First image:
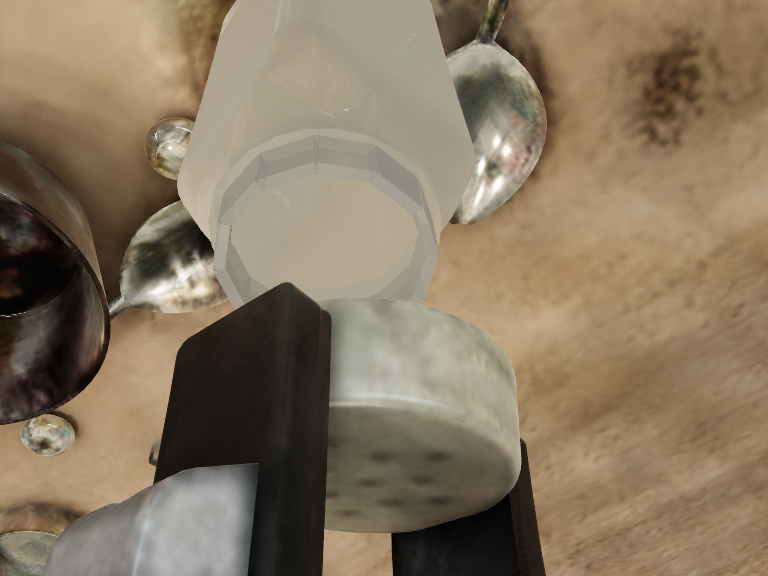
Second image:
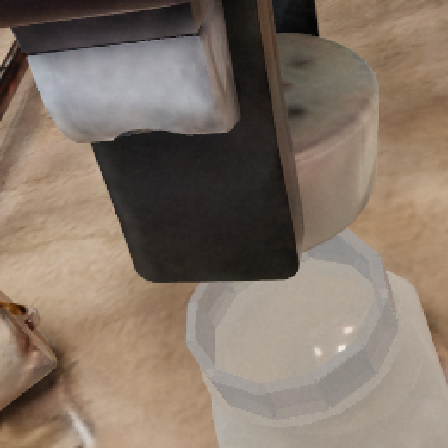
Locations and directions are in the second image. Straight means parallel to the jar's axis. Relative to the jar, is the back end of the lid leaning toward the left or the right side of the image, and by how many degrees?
Toward the right side, 16 degrees
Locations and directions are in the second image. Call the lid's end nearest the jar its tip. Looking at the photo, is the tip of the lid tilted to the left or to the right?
To the left.
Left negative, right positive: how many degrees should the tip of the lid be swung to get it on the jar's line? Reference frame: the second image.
16°
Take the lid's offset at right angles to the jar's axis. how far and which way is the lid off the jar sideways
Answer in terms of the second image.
3.7 mm right
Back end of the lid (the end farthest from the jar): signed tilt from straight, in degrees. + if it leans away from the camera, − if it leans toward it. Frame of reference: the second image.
2°
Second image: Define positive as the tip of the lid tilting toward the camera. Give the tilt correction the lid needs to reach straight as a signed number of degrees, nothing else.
-2
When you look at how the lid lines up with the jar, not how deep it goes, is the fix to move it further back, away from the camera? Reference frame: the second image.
No
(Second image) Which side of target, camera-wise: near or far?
Far.
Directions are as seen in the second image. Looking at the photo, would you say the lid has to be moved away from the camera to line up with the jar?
No
